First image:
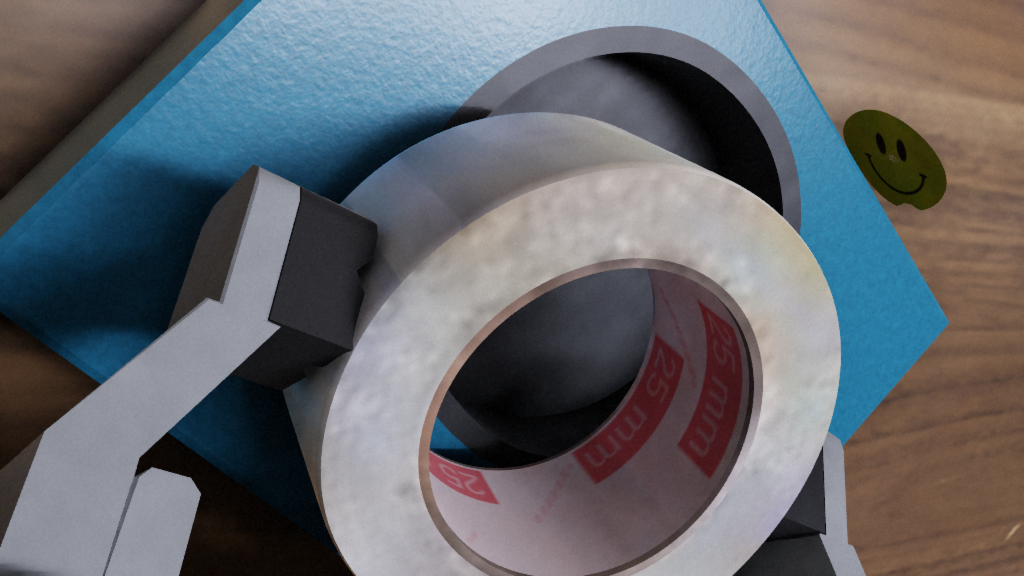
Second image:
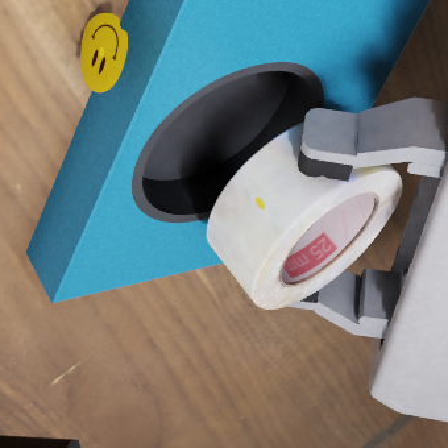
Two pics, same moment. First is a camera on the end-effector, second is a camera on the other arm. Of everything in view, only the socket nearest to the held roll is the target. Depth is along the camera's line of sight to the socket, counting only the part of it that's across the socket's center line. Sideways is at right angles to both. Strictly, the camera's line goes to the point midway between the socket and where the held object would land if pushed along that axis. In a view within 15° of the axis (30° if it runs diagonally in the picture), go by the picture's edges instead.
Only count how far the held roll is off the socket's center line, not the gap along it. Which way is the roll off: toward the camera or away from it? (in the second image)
Away from the camera, 22.8 mm.
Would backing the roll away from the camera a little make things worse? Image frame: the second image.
Yes
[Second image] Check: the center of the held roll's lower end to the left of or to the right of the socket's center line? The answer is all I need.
Right
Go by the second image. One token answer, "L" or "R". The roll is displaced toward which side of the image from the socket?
R
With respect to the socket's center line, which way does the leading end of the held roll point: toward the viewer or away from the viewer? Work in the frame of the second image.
Toward
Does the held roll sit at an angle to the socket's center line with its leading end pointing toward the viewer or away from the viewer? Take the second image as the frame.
Toward
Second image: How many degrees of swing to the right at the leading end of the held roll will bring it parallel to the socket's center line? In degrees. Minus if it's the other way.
4.6
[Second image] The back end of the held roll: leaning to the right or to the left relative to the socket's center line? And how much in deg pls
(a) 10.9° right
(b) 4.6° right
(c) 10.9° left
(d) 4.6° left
b
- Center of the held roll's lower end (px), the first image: (517, 334)
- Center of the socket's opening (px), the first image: (615, 262)
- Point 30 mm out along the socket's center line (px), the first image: (731, 320)
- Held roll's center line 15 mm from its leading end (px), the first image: (557, 381)
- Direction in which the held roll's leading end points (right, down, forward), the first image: [-0.34, -0.36, 0.87]
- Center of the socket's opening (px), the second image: (230, 145)
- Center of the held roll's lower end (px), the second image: (280, 183)
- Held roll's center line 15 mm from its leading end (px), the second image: (305, 213)
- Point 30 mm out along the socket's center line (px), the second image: (274, 207)
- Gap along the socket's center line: 11.2 mm
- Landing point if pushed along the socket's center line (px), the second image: (264, 162)
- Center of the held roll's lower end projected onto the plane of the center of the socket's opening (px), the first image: (485, 311)
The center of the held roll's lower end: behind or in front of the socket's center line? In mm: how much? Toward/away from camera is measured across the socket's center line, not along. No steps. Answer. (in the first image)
16.4 mm in front
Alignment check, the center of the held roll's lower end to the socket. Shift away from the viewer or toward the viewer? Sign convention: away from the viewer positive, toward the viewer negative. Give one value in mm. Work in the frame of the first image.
16.4
